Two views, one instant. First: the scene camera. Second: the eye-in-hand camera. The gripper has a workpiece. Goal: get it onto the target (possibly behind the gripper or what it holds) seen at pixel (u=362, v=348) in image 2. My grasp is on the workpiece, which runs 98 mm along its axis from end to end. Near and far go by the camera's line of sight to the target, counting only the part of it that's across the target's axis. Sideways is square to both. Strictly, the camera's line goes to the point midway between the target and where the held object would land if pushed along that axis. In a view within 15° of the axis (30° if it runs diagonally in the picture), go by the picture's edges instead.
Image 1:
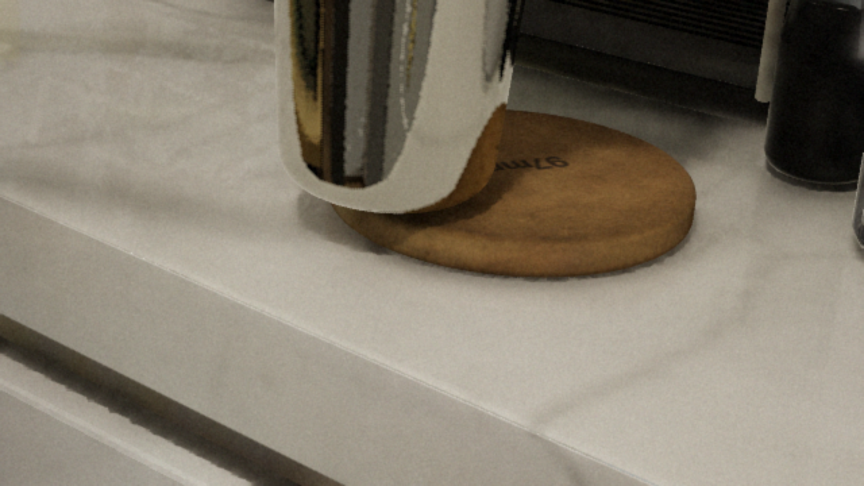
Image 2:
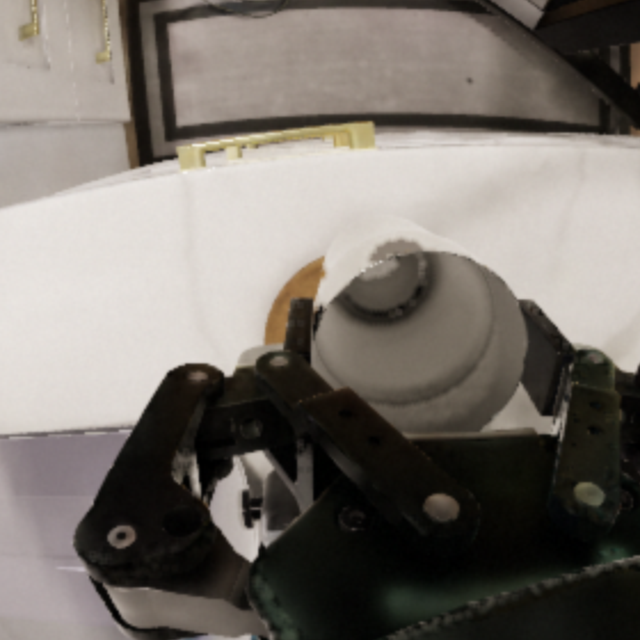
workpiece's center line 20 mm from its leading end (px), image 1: (390, 109)
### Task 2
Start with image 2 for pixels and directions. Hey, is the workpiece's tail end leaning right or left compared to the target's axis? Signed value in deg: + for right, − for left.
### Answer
-1
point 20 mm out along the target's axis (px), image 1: (518, 98)
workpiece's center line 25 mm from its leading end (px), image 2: (388, 286)
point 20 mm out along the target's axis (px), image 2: (366, 365)
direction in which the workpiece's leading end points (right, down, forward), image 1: [-0.08, 0.91, 0.40]
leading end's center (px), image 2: (380, 270)
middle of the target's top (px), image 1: (512, 168)
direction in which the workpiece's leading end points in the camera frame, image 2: [-0.02, -0.40, 0.91]
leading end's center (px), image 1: (384, 182)
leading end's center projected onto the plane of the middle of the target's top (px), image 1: (384, 194)
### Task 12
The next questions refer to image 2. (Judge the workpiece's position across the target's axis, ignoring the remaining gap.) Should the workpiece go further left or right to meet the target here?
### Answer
left
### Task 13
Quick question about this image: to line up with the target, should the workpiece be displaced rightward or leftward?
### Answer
It should be displaced leftward.
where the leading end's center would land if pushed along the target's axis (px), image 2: (379, 268)
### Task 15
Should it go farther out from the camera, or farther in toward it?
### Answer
Farther out from the camera, 36.1 mm.
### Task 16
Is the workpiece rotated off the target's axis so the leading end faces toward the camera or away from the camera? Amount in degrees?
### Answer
0°
